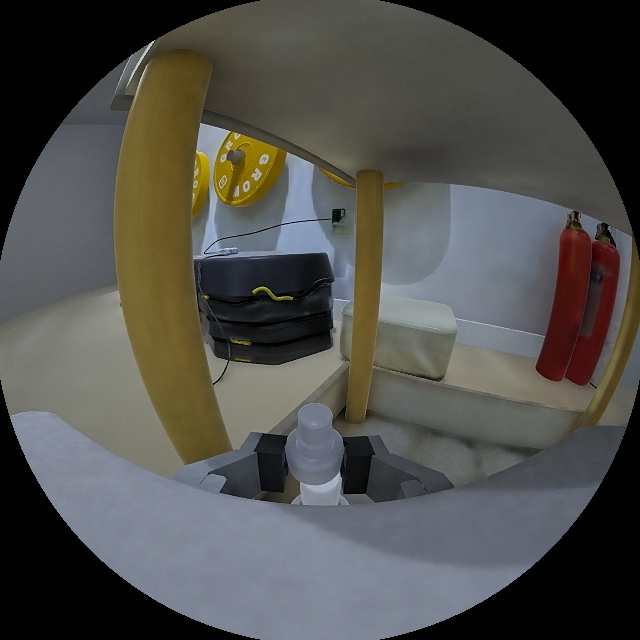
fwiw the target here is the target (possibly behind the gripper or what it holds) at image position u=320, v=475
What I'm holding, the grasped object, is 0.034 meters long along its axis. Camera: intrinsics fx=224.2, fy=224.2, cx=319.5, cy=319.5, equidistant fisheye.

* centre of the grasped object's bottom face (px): [314, 462]
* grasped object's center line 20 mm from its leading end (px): [314, 437]
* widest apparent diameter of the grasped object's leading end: 53 px
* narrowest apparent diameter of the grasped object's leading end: 44 px
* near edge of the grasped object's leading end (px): [314, 485]
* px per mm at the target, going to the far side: 1.9
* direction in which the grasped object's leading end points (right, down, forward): [-0.02, 0.89, 0.46]
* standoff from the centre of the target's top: 4 mm
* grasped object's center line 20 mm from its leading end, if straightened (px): [314, 431]
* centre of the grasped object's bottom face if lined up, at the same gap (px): [320, 471]
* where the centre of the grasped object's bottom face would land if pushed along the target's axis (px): [314, 466]
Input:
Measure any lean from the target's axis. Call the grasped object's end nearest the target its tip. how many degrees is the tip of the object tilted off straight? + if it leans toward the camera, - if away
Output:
-8°
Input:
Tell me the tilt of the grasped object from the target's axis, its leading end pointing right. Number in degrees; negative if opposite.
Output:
-1
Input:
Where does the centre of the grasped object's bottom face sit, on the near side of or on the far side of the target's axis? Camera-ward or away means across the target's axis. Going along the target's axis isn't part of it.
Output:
far side
